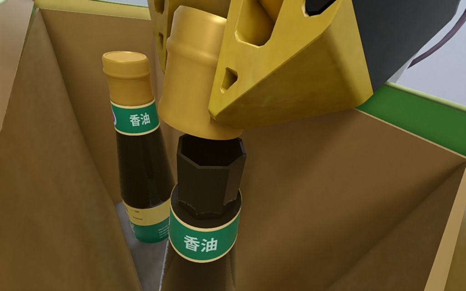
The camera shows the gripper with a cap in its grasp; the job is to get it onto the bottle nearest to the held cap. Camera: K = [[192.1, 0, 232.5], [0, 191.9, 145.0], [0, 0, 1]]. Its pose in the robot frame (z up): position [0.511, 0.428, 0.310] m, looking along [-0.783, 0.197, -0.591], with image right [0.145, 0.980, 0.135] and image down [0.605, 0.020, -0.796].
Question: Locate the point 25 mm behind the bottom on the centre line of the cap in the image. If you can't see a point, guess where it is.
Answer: (218, 53)
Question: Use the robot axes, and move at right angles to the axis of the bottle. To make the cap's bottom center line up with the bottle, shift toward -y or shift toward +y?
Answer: +y
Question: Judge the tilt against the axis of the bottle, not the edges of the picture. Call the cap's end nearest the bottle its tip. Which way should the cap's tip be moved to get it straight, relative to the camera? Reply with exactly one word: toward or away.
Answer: away
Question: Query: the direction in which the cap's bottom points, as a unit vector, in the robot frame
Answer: [0.13, -0.19, -0.97]
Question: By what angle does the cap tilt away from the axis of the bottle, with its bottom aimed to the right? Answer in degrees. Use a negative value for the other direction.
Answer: -10
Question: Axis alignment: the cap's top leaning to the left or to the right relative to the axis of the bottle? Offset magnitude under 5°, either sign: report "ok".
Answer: Right
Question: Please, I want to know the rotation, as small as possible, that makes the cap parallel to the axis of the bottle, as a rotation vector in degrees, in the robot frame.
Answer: [11, 7, 0]
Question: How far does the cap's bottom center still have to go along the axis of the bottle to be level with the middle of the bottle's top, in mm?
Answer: 7.7 mm
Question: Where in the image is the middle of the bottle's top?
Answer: (212, 145)
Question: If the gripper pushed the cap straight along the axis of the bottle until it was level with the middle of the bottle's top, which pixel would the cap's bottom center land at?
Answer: (201, 134)
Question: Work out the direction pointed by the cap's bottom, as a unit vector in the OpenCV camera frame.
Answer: [-0.30, 0.85, 0.44]
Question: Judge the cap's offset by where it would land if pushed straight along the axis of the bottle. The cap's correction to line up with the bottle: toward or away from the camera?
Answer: Toward
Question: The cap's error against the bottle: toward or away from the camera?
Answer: Away
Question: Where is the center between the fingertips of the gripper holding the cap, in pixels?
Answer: (196, 99)
